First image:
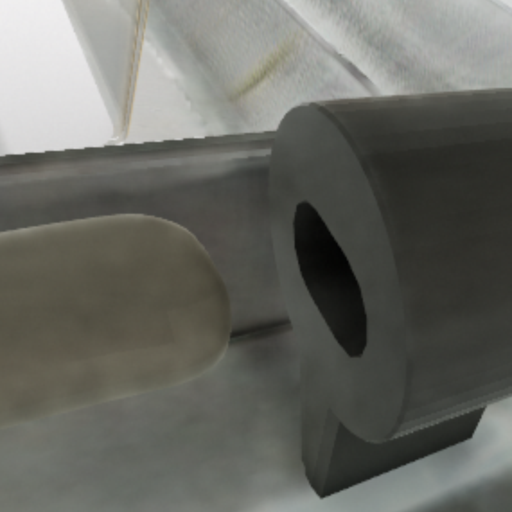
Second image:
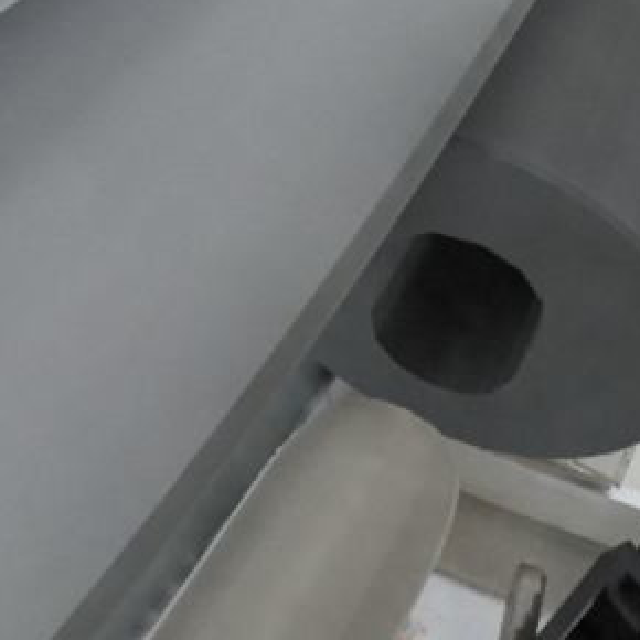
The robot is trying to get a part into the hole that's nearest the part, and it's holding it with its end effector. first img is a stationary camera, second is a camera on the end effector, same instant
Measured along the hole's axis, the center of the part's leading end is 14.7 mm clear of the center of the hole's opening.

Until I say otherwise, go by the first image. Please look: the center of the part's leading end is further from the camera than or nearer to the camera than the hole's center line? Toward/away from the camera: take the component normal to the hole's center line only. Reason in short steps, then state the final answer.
The first image: leading end at (216, 283), hole at (327, 278)
The second image: leading end at (398, 436), hole at (450, 322)
Let g be the gap along the axis, d the offset away from the first image's camera, and s the offset downward in the first image
s ≈ -2.4 mm
In the first image it looks 14.3 mm out along the axis: 0.95 g + 0.32 d = 14.3
In the second image it looks 0.6 mm across the axis (right is positive): -0.74 d - 0.67 s = 0.6
Solving: g = 14.6 mm, d = 1.4 mm
=> Further

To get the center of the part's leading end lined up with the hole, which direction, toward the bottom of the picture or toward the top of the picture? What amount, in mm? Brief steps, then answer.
Leading end at (216, 283), hole at (327, 278)
Gap along the axis ≈ 14.7 mm
Pushed straight in, it lands at (320, 263)
Its miss has a component of 16.8 px toward the top of the picture
Scale that way ≈ 6.87 px/mm
Offset = 16.8 / 6.87 = 2.4 mm
=> 2.4 mm down

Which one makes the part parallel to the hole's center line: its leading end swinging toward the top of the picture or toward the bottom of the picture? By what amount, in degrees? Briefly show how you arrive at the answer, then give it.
Leading end at (216, 283)
20 mm back along its center line: (44, 323)
If it were straight, that would be at (42, 317)
The difference has a component of 6.3 px toward the bottom of the picture
At about 8.37 px/mm, that's 6.3 / 8.37 = 0.8 mm
Its tail end leans asin(0.8 / 20) = 2° that way, so its leading end points toward the top of the picture
=> 2 degrees down

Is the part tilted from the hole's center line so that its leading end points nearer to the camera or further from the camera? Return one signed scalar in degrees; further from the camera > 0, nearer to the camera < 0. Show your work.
If it were straight, the part would be seen about 79° from end-on
It's seen about 77° from end-on
Its tail end leans 79 - 77 = 2° nearer to the camera, so its leading end points further from the camera
=> 2
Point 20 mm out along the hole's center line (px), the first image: (180, 309)
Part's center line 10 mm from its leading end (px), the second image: (344, 531)
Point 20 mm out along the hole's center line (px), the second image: (359, 491)
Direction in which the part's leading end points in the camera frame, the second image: [0.53, -0.66, 0.54]
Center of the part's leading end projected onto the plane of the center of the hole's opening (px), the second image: (462, 312)
